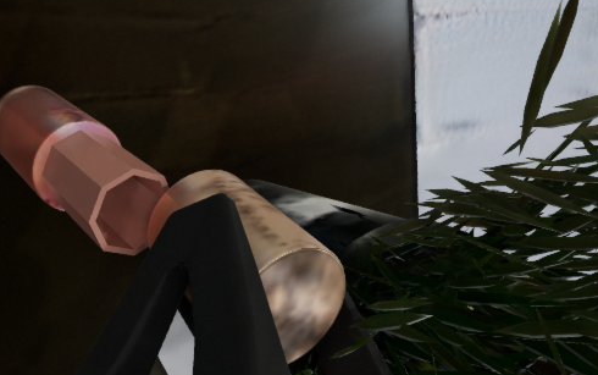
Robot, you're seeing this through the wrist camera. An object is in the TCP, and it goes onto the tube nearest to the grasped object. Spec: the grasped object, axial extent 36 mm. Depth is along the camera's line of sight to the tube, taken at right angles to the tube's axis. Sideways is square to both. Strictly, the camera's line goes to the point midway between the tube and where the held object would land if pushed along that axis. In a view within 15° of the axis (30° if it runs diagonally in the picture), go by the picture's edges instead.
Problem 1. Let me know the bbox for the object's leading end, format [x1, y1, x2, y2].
[146, 168, 249, 272]
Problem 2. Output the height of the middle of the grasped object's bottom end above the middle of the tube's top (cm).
0.7 cm
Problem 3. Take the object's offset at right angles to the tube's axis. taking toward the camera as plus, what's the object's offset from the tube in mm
-11 mm
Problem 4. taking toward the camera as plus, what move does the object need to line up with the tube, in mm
+11 mm
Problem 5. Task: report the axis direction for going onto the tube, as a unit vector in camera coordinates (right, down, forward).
[-0.55, -0.29, 0.79]
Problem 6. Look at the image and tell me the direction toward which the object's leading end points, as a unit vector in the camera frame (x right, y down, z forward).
[-0.50, -0.36, 0.79]
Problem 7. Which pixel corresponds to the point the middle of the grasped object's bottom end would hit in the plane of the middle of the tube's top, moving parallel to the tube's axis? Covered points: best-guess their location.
(185, 210)
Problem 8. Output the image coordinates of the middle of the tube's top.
(134, 212)
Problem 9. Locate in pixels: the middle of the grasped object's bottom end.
(200, 221)
